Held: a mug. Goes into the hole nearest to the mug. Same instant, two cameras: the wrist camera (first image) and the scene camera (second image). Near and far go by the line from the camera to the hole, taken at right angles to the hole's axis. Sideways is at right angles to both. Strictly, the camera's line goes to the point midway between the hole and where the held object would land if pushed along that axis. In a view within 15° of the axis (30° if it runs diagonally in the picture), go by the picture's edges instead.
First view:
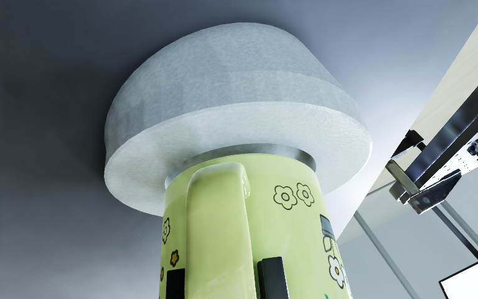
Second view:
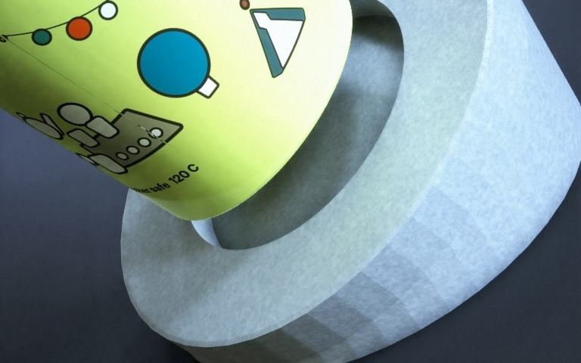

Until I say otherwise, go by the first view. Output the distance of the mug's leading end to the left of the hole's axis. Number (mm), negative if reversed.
0.8
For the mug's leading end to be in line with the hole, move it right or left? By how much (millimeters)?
Right, 0.8 mm
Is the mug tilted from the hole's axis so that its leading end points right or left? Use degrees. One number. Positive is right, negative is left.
1
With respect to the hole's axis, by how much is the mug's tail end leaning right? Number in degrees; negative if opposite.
-1
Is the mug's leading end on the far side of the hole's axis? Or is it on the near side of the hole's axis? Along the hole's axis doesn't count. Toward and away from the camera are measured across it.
Near side
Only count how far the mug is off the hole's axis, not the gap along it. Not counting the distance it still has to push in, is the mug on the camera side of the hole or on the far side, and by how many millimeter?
On the camera side, 5.9 mm.
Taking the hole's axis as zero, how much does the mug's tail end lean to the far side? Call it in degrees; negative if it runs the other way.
-5
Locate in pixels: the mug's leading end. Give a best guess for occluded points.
(241, 194)
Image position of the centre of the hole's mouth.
(241, 181)
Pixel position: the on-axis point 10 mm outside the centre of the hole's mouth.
(243, 197)
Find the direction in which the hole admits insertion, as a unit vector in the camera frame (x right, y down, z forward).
[-0.12, -0.87, 0.48]
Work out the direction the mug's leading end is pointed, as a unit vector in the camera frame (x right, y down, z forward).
[-0.10, -0.82, 0.56]
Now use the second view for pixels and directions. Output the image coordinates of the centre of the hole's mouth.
(289, 119)
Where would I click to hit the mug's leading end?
(255, 99)
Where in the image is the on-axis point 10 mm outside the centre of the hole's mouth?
(266, 101)
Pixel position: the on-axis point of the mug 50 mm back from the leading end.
(123, 6)
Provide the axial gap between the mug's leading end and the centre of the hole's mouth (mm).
9.9 mm
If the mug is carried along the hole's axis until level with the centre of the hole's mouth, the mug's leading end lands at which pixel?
(278, 117)
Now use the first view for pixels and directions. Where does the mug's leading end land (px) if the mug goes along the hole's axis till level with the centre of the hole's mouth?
(239, 178)
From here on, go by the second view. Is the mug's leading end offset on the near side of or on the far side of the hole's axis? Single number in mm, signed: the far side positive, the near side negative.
5.8
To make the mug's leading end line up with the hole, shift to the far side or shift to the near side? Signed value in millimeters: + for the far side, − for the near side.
-5.8
